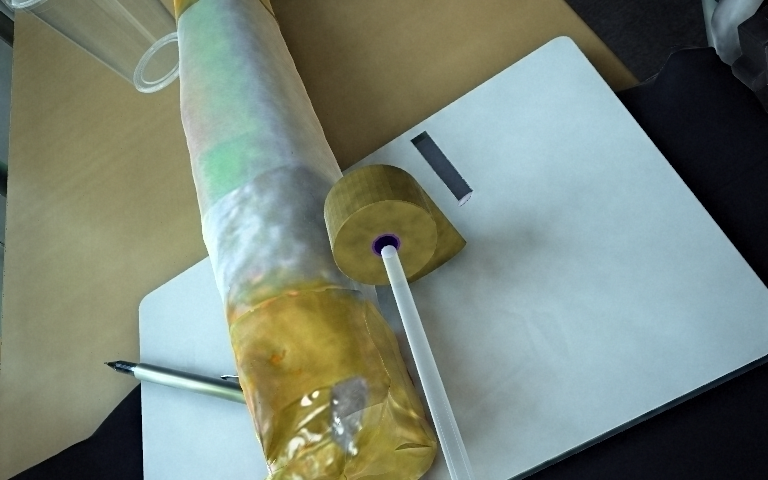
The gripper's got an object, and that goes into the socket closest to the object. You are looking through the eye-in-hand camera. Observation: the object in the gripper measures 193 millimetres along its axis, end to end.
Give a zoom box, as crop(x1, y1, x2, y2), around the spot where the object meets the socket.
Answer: crop(320, 200, 430, 310)
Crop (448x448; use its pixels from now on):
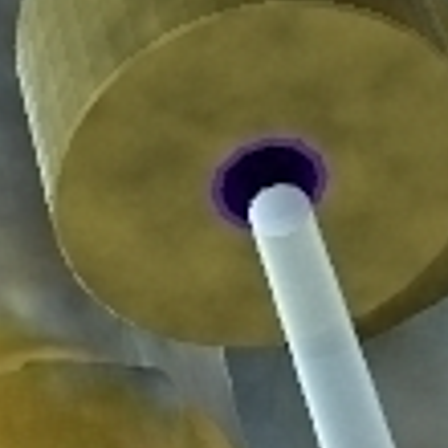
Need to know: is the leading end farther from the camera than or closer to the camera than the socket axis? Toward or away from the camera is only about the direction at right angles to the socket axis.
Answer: closer
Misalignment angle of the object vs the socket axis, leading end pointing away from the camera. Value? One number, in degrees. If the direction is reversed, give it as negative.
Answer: 7
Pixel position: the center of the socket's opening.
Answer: [269, 184]
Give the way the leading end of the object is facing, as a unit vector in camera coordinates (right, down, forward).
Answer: [-0.17, -0.51, 0.84]
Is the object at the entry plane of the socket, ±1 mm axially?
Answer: no
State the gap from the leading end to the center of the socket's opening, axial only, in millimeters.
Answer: 8.4
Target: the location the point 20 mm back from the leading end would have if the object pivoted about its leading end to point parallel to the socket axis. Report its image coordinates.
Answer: [324, 350]
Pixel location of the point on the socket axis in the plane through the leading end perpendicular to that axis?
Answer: [286, 238]
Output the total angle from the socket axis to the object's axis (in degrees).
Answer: 7
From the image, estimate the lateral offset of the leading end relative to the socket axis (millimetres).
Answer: 3.6
